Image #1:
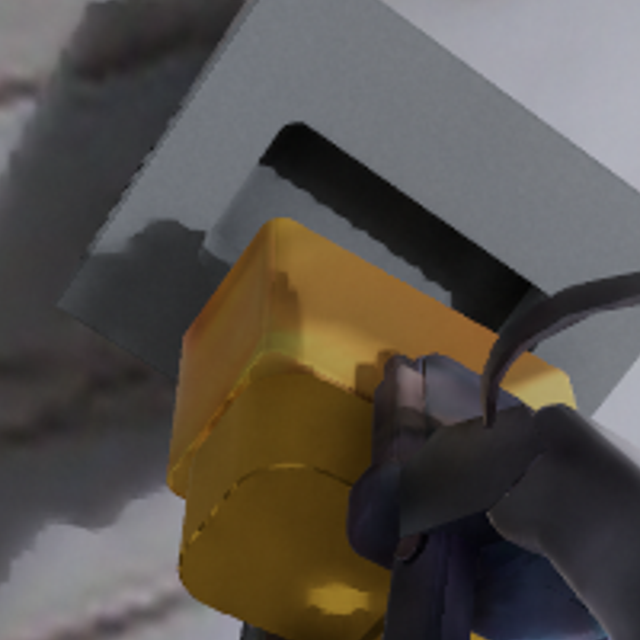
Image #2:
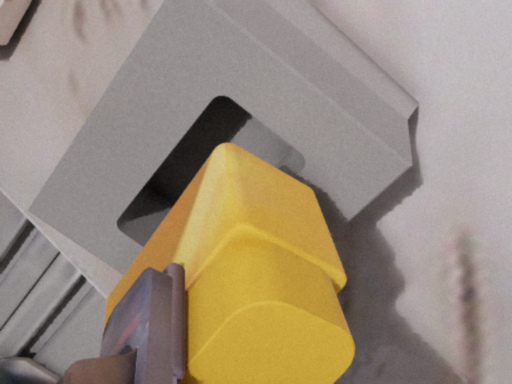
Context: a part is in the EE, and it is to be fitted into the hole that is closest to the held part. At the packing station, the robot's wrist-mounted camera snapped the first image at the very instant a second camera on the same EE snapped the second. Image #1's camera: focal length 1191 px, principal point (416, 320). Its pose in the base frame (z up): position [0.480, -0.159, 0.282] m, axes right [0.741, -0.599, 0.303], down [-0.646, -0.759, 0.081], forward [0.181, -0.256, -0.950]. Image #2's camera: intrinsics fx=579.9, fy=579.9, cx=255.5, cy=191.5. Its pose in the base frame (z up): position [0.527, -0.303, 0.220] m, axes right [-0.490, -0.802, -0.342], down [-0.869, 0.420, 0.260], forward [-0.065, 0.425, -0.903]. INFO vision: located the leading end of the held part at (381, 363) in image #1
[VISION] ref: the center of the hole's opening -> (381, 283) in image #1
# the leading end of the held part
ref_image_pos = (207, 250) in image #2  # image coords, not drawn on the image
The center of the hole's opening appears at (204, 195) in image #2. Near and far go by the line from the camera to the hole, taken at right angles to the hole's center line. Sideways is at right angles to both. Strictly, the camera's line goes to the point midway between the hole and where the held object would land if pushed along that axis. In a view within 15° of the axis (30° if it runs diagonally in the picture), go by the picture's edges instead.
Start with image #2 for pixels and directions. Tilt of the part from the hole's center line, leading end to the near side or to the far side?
far side
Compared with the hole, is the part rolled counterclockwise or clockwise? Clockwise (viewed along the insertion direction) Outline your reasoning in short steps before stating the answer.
Across its leading end, its midline runs from (157, 227) to (253, 272)
Matched to the hole, that would run from (158, 225) to (252, 273)
So it's rolled about 2° counterclockwise
Final answer: counterclockwise
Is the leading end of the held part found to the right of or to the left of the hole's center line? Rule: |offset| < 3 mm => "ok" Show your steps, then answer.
Leading end at (207, 250), hole at (204, 195)
Gap along the axis ≈ 27.0 mm
Pushed straight in, it lands at (227, 200)
Its miss has a component of 23.0 px right
Scale that way ≈ 3.08 px/mm
Offset = 23.0 / 3.08 = 7.5 mm
Final answer: right
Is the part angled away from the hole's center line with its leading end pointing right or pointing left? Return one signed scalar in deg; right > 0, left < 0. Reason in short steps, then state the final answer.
Leading end at (207, 250)
30 mm back along its center line: (215, 325)
If it were straight, that would be at (177, 325)
The difference has a component of 34.4 px right
At about 4.13 px/mm, that's 34.4 / 4.13 = 8.3 mm
Its tail end leans asin(8.3 / 30) = 16° that way, so its leading end points left
Final answer: -16
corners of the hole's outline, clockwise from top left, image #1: (291, 113), (566, 307), (464, 439), (190, 259)
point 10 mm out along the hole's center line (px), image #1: (383, 296)
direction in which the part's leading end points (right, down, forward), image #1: [-0.07, -0.56, 0.83]
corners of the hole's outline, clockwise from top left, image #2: (219, 90), (310, 161), (192, 280), (112, 225)
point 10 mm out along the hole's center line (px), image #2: (196, 212)
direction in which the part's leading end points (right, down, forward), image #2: [-0.13, -0.51, 0.85]
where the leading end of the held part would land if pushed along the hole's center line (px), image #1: (377, 320)
